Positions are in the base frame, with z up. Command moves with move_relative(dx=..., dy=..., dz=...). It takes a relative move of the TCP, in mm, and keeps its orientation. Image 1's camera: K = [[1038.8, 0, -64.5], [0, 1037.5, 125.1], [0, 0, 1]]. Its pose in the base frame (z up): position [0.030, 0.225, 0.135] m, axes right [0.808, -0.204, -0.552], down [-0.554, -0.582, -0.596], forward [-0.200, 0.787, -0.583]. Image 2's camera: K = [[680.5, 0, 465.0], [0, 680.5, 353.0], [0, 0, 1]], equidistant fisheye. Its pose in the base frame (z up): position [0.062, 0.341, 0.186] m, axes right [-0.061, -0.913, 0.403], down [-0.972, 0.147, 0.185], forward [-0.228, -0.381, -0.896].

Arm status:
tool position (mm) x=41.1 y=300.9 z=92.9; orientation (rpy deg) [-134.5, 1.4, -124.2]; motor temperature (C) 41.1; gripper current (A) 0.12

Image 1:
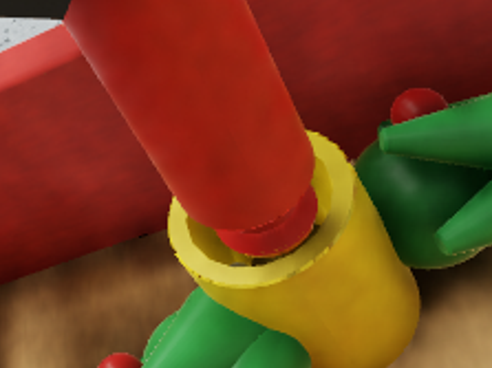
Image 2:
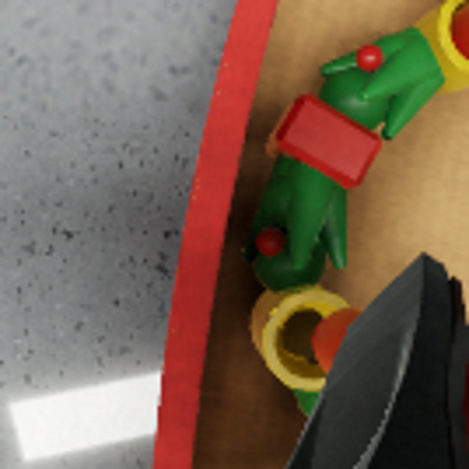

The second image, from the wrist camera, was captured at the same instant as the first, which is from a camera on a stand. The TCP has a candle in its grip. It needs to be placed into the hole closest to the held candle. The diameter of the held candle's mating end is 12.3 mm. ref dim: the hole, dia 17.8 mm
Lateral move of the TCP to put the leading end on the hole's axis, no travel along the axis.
move_relative(dx=-0.1, dy=5.0, dz=0.0)
